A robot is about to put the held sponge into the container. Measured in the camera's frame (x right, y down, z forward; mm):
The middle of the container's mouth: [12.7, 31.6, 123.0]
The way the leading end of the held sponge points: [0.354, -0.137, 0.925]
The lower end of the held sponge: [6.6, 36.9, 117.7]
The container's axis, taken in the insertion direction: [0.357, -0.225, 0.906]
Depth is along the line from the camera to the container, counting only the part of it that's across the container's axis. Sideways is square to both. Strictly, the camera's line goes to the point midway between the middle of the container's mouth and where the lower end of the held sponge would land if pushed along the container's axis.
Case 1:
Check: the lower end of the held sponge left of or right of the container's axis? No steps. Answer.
left
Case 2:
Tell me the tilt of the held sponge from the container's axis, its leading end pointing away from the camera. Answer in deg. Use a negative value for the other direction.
5
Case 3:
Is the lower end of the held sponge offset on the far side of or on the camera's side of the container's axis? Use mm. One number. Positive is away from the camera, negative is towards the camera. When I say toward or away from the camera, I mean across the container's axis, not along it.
4.9
